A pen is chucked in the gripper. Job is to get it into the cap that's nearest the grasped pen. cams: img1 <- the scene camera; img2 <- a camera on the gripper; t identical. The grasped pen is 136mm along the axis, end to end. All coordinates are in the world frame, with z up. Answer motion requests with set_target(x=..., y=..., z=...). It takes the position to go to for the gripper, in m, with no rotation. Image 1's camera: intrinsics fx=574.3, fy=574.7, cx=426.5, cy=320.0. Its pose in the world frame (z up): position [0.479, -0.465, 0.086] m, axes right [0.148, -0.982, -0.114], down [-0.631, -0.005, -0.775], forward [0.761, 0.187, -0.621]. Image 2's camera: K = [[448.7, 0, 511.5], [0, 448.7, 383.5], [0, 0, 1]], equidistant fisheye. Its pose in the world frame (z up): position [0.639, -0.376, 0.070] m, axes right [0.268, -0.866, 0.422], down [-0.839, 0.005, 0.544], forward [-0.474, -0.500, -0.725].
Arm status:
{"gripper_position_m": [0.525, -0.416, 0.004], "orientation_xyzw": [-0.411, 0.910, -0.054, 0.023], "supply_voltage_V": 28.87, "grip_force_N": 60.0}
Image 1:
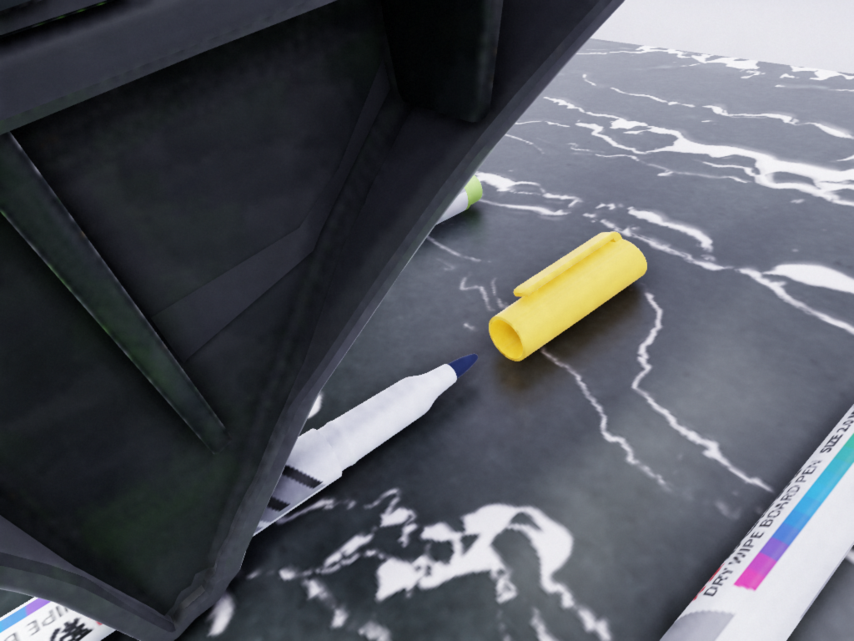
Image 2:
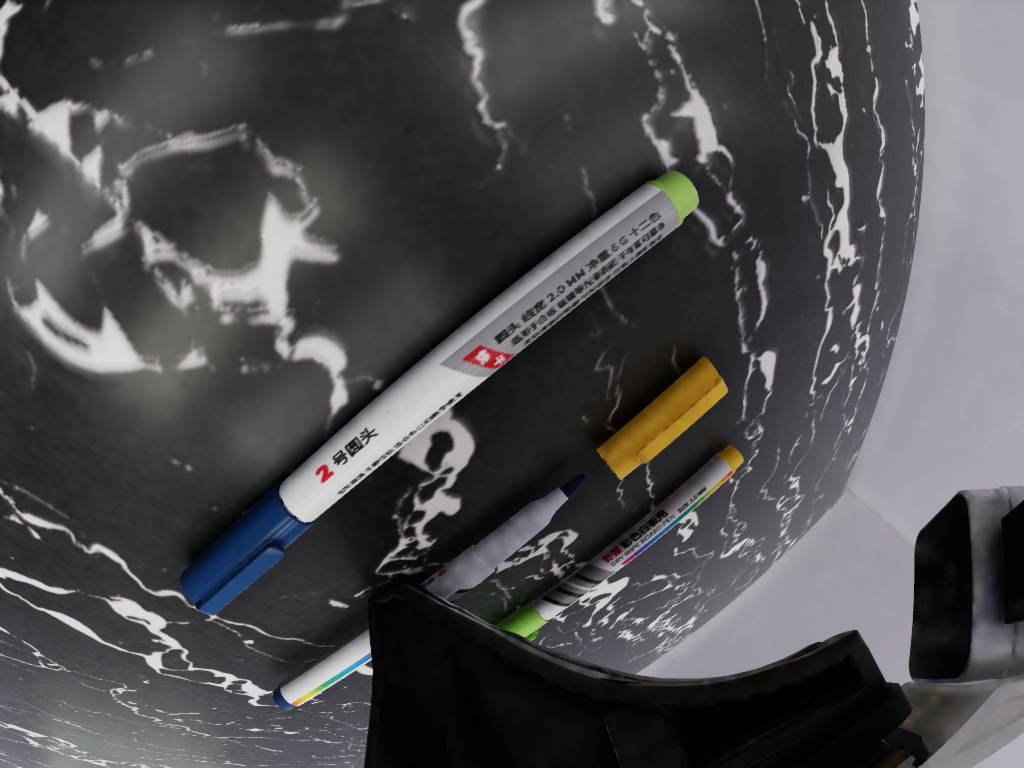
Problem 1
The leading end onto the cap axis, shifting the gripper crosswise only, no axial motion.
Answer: set_target(x=0.524, y=-0.417, z=0.005)
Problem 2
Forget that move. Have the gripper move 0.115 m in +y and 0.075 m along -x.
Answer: set_target(x=0.450, y=-0.301, z=0.004)
